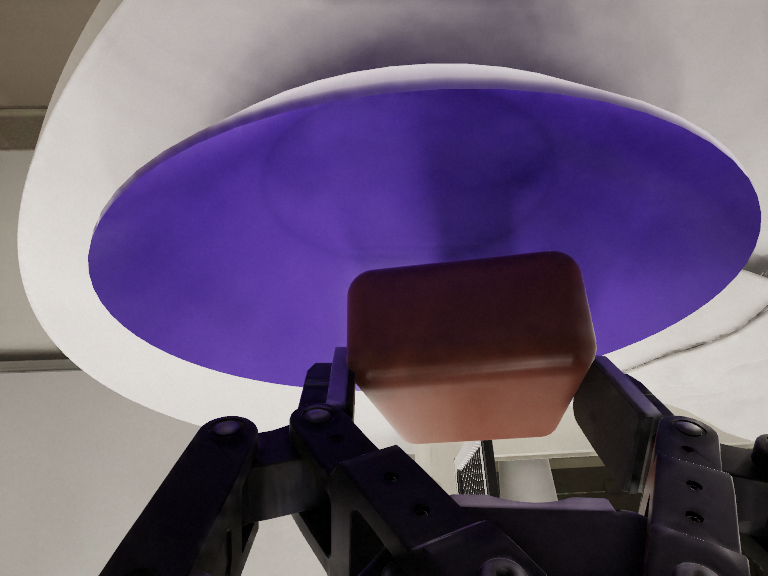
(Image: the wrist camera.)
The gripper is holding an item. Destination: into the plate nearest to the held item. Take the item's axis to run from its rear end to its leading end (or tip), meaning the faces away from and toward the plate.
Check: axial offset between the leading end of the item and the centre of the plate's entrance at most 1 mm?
Yes

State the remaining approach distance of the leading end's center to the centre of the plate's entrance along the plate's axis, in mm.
1 mm

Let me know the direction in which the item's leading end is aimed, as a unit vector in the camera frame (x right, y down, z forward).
[-0.03, -0.90, 0.44]

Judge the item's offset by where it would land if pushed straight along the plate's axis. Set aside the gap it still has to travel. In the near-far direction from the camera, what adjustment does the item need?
Move it nearer the camera.

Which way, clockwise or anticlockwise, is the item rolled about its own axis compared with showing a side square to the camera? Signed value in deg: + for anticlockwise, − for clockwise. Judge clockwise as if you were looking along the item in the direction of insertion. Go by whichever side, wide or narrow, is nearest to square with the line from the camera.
0

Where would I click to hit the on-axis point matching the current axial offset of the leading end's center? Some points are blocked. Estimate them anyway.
(417, 312)

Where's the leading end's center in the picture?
(465, 318)

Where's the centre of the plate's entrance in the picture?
(416, 310)

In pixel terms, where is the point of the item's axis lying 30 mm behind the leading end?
(473, 402)

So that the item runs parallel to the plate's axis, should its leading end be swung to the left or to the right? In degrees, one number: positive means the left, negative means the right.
1

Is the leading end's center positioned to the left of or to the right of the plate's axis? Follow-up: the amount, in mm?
Right, 16 mm

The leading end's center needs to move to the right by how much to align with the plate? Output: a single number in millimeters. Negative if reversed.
-16

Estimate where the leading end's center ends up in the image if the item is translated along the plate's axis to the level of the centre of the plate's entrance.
(464, 316)

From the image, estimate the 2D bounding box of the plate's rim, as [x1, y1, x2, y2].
[95, 91, 751, 387]

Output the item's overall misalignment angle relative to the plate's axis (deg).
1°
